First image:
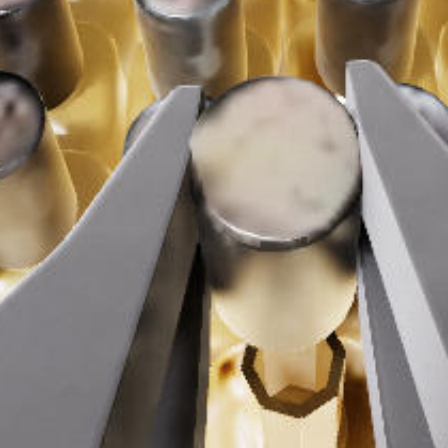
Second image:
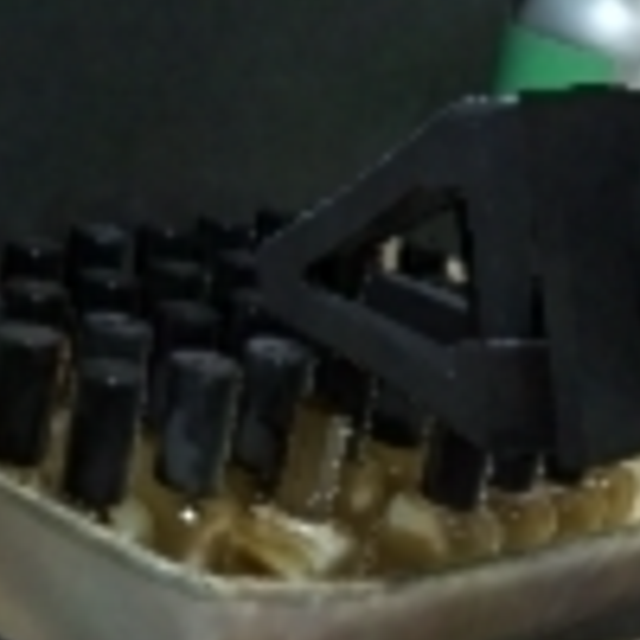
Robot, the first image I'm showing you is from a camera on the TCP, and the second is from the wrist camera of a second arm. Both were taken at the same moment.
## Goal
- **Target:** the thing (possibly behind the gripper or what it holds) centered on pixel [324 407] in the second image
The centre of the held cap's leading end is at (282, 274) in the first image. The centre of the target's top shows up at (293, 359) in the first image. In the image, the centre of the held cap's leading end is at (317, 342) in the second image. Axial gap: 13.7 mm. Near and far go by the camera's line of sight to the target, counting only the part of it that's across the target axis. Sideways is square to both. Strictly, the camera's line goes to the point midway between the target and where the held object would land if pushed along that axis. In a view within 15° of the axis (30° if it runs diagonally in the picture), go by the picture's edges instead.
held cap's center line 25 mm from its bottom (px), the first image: (276, 175)
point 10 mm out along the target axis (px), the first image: (292, 329)
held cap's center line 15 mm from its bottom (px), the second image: (330, 277)
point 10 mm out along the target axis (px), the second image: (332, 364)
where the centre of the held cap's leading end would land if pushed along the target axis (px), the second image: (306, 400)
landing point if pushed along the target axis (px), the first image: (284, 318)
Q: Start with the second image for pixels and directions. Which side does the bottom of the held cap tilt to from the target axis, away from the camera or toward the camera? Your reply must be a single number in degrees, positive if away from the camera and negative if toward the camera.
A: 1
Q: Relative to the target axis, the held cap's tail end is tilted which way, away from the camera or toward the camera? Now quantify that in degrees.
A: toward, 1°
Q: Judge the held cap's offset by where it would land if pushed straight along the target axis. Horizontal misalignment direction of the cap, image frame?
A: left
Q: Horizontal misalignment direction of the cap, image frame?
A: left
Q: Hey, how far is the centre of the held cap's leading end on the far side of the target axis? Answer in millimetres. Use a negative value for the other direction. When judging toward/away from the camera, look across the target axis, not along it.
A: 2
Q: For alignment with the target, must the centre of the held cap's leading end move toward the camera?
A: yes
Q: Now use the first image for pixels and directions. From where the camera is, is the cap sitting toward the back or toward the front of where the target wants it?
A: back
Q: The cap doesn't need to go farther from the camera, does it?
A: No, it doesn't.
